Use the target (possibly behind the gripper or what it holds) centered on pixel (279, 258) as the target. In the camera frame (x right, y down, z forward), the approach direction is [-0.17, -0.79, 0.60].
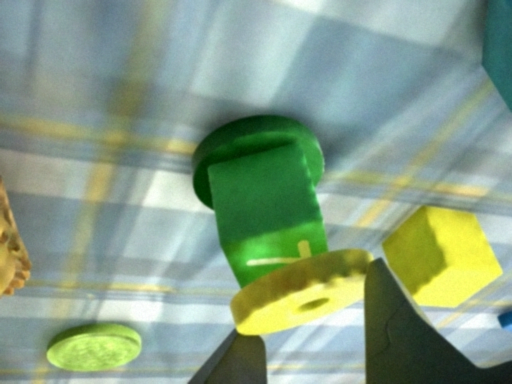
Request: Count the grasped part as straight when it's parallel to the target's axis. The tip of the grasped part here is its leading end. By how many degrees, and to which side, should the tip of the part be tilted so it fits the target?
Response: 7° to the right
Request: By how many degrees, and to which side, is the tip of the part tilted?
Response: 7° to the left
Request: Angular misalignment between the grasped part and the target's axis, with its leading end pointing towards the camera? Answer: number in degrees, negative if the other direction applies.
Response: 12
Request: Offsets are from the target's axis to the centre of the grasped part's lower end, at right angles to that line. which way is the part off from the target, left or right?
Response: right
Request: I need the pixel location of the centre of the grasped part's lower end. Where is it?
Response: (300, 281)
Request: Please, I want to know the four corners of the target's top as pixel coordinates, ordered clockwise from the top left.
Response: (218, 246), (324, 219), (333, 269), (241, 292)
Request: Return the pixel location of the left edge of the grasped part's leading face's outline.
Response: (229, 307)
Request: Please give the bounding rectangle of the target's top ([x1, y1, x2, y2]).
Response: [218, 219, 333, 292]
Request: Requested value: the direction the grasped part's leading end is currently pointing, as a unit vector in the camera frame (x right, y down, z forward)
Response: [-0.32, -0.86, 0.41]
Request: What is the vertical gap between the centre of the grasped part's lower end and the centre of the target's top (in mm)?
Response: 8.1 mm
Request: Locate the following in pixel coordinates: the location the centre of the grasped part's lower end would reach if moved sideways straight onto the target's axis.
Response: (285, 282)
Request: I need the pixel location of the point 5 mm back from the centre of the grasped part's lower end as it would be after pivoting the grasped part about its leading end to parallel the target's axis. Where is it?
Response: (304, 296)
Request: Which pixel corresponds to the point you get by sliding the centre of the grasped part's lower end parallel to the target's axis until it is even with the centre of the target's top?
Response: (294, 257)
